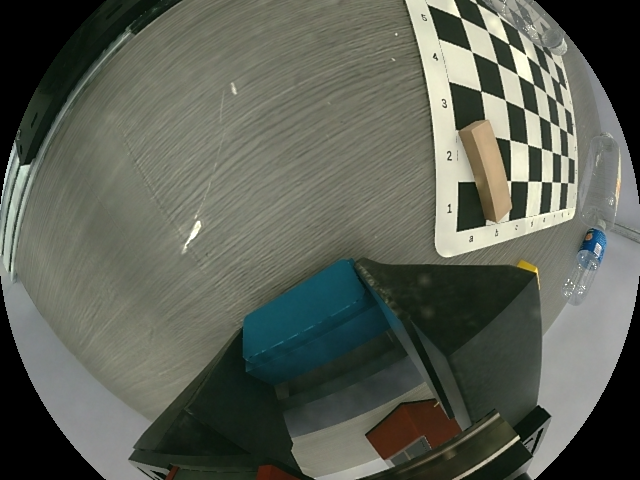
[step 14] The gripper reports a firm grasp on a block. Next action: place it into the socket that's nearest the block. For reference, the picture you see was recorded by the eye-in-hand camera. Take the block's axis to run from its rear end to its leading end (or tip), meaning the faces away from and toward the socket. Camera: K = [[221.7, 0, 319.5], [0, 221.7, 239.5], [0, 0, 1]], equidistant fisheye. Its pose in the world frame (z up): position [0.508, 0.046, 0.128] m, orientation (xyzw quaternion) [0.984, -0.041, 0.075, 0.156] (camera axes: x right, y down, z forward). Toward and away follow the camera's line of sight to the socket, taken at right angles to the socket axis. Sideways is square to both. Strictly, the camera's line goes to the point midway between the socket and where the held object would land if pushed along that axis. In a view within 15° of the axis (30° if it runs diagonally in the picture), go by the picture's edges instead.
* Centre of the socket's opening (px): (326, 354)
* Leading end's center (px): (322, 335)
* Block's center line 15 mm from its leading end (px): (305, 319)
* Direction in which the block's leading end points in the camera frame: [0.48, 0.72, 0.50]
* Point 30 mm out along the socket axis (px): (295, 318)
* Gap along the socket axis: 13 mm
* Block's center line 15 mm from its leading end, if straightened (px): (306, 315)
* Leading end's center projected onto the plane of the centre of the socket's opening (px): (333, 349)

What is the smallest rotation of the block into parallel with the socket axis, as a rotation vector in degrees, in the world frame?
[-9, -4, -3]

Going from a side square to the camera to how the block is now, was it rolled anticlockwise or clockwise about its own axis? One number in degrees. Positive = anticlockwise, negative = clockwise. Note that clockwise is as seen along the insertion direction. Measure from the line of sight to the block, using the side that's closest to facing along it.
-23

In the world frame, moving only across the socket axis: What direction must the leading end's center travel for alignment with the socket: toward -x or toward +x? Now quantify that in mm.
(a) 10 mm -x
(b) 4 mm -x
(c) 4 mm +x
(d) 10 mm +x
b

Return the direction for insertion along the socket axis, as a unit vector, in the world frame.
[0.42, -0.91, 0.00]

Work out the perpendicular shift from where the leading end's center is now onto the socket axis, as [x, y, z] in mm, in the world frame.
[-4.0, -1.9, 1.2]

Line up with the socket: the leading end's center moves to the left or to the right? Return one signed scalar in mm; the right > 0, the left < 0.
-5

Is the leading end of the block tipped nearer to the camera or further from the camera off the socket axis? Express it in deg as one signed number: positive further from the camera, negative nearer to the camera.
9

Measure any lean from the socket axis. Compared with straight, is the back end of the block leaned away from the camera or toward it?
Toward the camera
